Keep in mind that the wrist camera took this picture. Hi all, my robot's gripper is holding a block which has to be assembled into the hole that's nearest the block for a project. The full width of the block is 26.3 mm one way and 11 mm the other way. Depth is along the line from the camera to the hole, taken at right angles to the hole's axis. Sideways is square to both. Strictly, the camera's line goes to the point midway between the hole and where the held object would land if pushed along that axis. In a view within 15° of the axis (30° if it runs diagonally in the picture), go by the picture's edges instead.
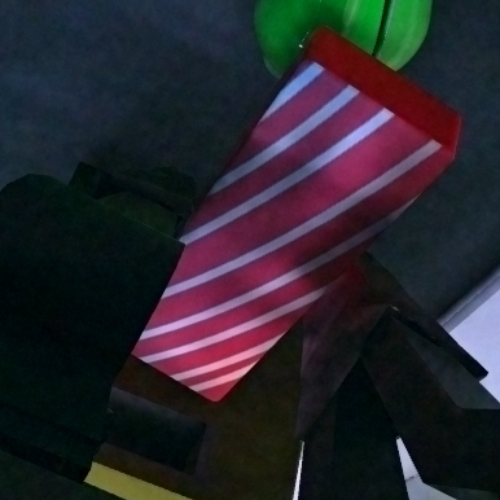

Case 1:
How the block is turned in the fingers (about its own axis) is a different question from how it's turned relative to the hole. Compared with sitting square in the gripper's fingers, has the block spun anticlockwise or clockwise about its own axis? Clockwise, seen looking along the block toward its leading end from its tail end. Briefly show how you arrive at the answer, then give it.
Across its leading end, its midline runs from [113, 320] to [223, 385]
Square in the fingers, that would run from [111, 324] to [225, 380]
So it's rolled about 6° clockwise
Answer: Clockwise
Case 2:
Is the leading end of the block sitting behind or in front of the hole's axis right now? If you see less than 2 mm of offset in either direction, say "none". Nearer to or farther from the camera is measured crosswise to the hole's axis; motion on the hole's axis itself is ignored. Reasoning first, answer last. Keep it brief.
Leading end at [169, 353], hole at [135, 424]
Gap along the axis ≈ 13.3 mm
Pushed straight in, it lands at [150, 389]
Its miss has a component of 37.7 px away from the viewer
Scale that way ≈ 3.84 px/mm
Offset = 37.7 / 3.84 = 9.8 mm
Answer: Behind
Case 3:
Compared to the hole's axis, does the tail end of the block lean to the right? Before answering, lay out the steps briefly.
Leading end at [169, 353]
50 mm back along its center line: [295, 200]
If it were straight, that would be at [260, 178]
The difference has a component of 41.0 px to the right
At about 6.06 px/mm, that's 41.0 / 6.06 = 6.8 mm
Its tail end leans asin(6.8 / 50) = 8° that way, so its leading end points to the left
Answer: Yes
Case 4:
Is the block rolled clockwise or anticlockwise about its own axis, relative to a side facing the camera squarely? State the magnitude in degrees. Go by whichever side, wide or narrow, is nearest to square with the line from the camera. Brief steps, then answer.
Across its leading end, its midline runs from [113, 320] to [223, 385]
Square to the camera, that would run from [119, 311] to [218, 394]
So it's rolled about 12° anticlockwise
Answer: 12° anticlockwise
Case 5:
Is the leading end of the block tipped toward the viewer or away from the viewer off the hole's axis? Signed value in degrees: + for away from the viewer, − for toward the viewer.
+1
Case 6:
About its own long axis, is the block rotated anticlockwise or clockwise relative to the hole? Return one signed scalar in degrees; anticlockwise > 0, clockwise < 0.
-5
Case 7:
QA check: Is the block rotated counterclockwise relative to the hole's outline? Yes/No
No
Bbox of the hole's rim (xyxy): [59, 373, 207, 476]
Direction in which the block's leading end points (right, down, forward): [-0.44, 0.54, 0.72]
